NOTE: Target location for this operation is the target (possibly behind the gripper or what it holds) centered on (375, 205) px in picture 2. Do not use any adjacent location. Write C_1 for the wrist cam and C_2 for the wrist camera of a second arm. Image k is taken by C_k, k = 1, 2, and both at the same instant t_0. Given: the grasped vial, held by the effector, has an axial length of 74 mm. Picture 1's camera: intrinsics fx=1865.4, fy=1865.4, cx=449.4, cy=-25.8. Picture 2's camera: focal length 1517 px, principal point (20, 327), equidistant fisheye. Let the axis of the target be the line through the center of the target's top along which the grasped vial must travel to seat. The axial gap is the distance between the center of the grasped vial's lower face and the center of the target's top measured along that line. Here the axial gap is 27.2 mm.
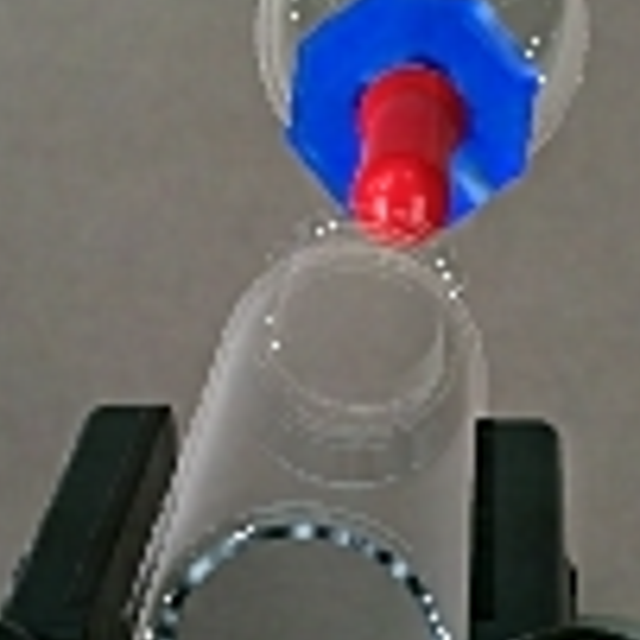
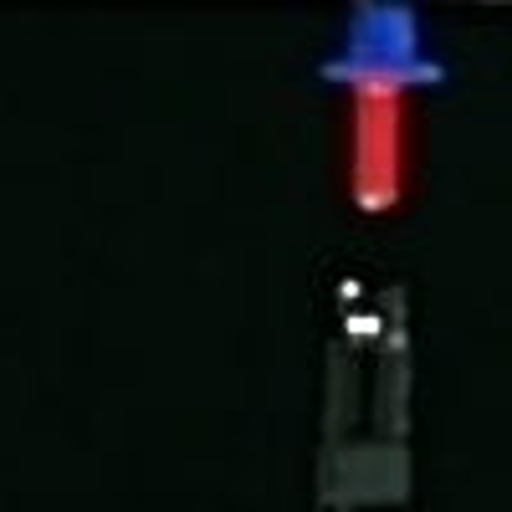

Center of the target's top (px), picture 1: (400, 211)
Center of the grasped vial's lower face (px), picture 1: (363, 301)
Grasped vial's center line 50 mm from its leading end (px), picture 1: (325, 522)
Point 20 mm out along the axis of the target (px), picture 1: (392, 267)
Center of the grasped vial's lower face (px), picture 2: (371, 287)
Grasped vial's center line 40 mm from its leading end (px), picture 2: (366, 406)
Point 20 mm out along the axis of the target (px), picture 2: (374, 265)
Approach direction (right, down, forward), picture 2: [0.01, -0.99, -0.11]
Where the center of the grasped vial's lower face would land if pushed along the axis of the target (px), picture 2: (373, 205)
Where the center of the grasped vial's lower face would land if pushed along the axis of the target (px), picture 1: (377, 221)

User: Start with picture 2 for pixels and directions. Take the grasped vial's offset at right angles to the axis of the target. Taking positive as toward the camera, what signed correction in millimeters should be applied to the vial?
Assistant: -3.0 mm

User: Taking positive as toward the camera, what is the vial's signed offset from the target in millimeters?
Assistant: +3.0 mm
